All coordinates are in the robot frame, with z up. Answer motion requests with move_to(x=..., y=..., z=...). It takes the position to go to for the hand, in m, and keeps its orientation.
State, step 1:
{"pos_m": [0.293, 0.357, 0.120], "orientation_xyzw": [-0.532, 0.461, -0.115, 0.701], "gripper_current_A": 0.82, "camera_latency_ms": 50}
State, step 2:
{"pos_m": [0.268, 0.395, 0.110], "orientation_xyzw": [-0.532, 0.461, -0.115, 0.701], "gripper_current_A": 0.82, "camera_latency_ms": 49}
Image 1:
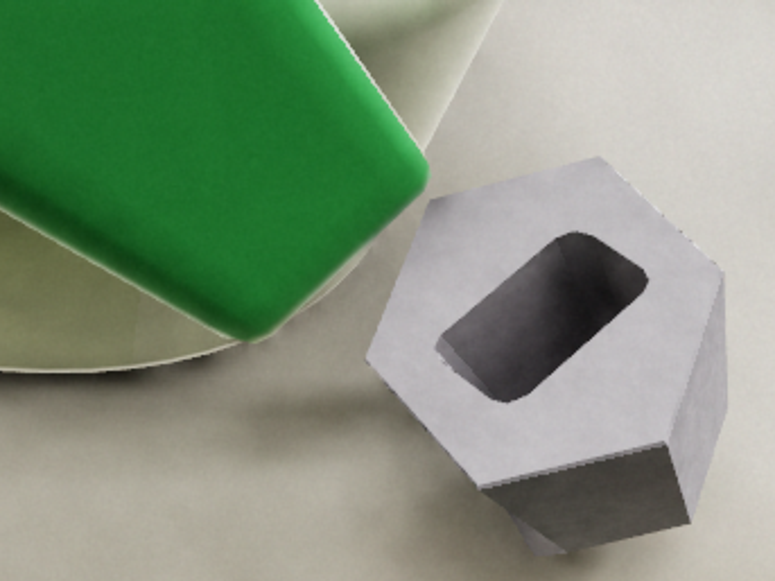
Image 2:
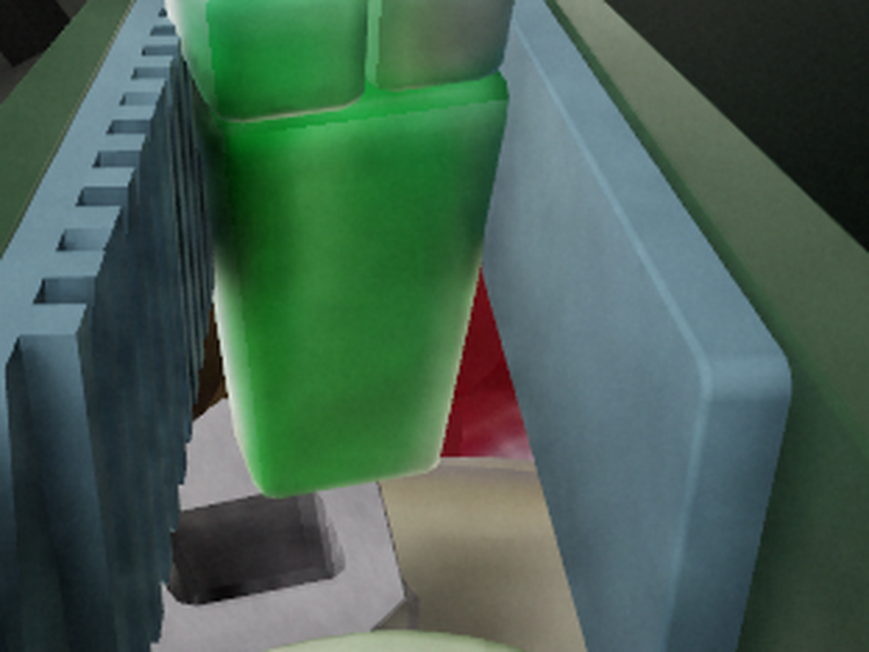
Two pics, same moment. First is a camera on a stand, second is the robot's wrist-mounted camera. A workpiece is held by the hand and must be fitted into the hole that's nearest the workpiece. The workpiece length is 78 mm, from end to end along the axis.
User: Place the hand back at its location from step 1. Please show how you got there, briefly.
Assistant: Now at [0.268, 0.395, 0.110]
Move by [0.025, -0.038, 0.010]
x: 0.268 + 0.025 = 0.293
y: 0.395 - 0.038 = 0.357
z: 0.110 + 0.010 = 0.120
Answer: move_to(x=0.293, y=0.357, z=0.120)
